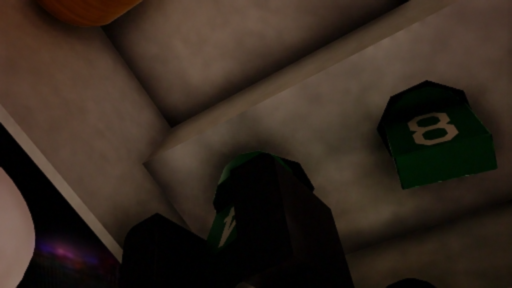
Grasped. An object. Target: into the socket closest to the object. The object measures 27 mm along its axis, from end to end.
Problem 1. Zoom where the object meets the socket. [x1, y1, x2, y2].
[230, 70, 410, 250]
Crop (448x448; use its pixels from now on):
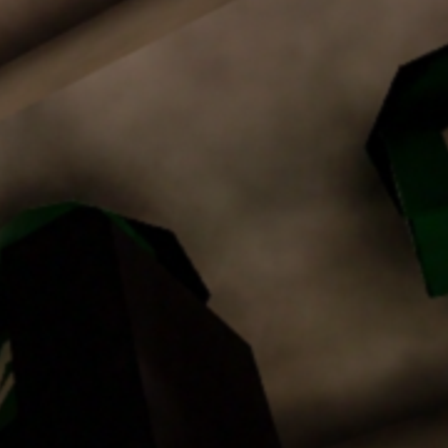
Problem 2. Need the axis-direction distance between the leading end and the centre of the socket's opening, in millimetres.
3.3
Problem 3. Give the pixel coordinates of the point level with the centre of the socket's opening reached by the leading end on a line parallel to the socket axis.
(79, 254)
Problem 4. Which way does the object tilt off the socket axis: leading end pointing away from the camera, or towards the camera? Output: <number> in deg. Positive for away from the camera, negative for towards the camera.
+2
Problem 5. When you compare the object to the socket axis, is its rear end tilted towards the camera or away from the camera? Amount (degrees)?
2 degrees towards
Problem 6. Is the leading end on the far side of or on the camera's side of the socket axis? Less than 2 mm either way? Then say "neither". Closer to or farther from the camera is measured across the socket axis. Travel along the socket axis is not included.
Camera's side
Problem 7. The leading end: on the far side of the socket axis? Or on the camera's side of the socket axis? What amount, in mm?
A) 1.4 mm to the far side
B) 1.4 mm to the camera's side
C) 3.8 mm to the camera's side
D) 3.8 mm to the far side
C
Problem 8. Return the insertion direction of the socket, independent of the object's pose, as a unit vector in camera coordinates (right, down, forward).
[0.16, -0.44, 0.89]
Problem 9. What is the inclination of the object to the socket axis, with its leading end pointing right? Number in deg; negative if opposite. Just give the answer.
-1
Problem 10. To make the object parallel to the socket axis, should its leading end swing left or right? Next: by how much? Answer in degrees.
1 degree right
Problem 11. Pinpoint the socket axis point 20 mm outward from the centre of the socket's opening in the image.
(76, 437)
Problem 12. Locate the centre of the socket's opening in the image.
(107, 297)
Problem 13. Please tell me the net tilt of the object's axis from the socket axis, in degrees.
2
